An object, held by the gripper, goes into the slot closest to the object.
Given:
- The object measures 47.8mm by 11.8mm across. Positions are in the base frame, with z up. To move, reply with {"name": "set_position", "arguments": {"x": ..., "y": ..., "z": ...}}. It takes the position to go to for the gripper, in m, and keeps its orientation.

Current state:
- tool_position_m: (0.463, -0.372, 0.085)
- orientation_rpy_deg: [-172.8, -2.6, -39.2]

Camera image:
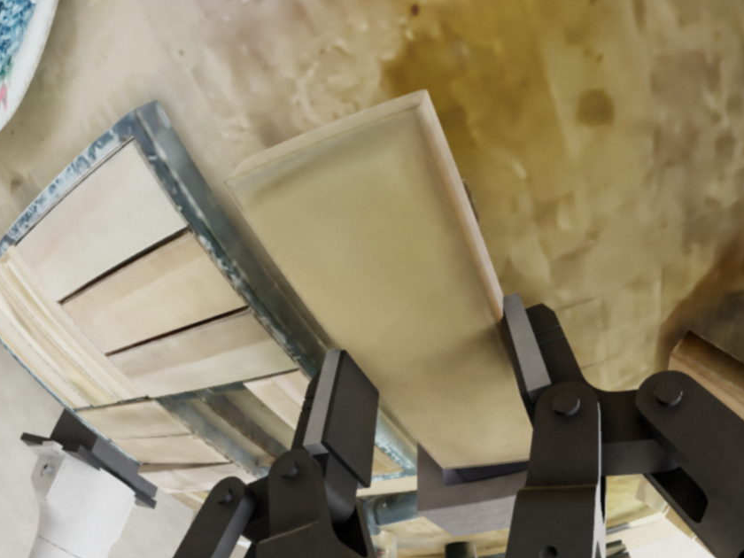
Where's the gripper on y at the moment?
-0.372
